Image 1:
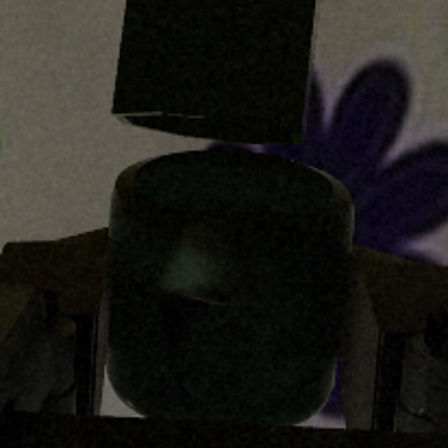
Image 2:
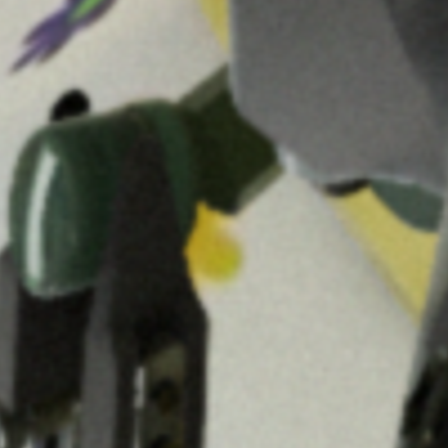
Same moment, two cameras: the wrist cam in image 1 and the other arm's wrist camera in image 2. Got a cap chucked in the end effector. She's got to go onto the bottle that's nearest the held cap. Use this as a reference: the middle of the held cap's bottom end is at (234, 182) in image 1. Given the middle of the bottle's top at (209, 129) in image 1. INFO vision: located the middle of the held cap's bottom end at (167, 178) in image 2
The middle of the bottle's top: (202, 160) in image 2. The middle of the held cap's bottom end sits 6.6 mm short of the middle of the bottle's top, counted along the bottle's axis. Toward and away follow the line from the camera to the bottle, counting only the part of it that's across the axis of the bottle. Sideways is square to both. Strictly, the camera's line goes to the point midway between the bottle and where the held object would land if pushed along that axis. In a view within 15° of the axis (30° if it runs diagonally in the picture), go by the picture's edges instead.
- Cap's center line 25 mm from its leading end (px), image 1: (221, 359)
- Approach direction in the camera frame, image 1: [0.12, -0.98, 0.18]
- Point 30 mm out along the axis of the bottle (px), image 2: (79, 261)
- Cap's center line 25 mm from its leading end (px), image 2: (56, 206)
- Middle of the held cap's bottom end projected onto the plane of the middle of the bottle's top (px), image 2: (192, 157)
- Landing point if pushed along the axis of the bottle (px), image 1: (240, 132)
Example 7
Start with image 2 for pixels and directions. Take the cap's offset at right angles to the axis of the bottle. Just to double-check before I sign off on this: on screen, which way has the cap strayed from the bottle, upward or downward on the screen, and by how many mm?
Upward, 2 mm
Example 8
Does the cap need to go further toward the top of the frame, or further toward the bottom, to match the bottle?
Further toward the bottom
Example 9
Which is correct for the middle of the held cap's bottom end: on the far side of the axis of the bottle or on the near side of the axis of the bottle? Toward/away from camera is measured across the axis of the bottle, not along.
Far side
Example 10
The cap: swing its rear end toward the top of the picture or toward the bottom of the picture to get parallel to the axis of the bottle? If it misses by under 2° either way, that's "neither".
Down
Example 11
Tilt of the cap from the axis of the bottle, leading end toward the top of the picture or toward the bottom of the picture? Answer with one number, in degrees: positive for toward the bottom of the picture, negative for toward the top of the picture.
22
